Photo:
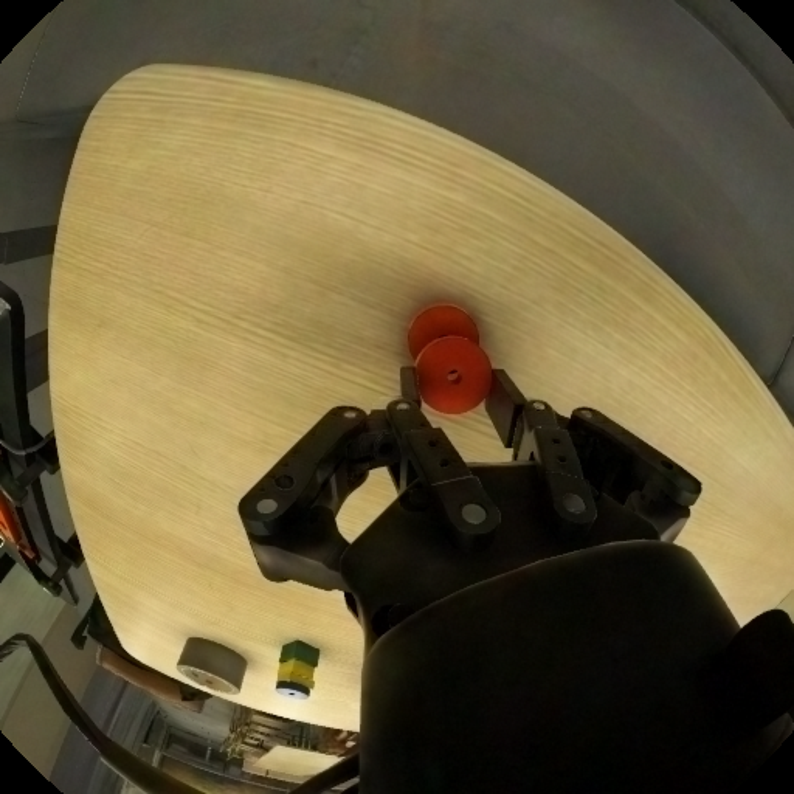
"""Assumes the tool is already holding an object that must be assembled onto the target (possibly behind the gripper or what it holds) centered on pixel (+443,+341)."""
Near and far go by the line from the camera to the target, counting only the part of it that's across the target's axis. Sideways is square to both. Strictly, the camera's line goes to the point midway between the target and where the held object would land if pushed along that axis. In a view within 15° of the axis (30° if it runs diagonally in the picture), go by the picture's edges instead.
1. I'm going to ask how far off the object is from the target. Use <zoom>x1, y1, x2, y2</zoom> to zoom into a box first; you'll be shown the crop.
<zoom>320, 260, 550, 490</zoom>
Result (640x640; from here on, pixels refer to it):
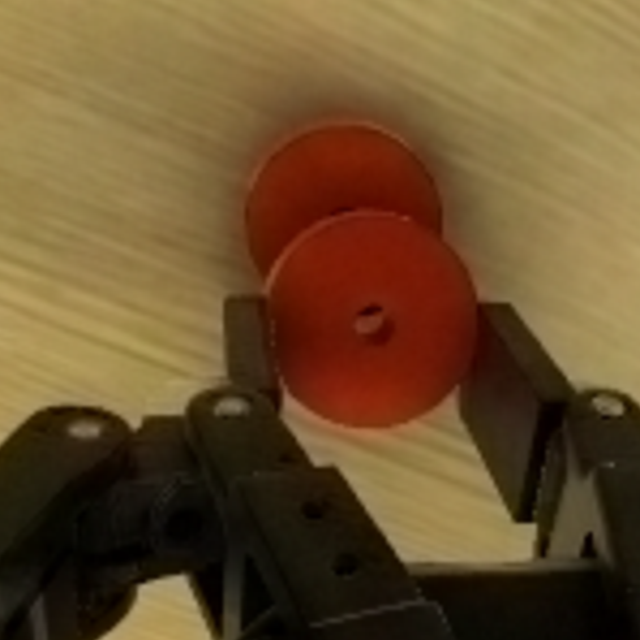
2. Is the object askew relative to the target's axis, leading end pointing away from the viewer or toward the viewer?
Away
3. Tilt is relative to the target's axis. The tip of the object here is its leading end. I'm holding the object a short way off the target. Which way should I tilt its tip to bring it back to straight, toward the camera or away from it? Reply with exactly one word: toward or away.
toward
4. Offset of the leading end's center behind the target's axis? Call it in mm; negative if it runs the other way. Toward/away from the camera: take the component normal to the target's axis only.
13.0
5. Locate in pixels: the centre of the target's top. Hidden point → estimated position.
[344, 226]
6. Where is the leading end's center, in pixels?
[365, 314]
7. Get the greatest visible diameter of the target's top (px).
200
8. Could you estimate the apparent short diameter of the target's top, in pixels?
193
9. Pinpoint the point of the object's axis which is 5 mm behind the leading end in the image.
[370, 319]
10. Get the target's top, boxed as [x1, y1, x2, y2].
[245, 125, 444, 322]
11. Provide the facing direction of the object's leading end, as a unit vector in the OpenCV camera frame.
[-0.02, -0.25, 0.97]
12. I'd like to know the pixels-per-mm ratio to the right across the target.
5.5
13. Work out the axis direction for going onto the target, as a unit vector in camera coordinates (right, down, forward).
[0.01, -0.41, 0.91]
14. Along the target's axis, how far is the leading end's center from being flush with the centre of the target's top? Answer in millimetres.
Unclear at this size: roughly 0 to 18 mm. A closer look would settle it.
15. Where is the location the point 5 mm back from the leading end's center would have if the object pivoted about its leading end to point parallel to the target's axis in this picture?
[369, 324]
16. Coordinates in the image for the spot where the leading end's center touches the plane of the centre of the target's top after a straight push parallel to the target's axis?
[358, 294]
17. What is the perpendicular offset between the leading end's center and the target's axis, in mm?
13.2
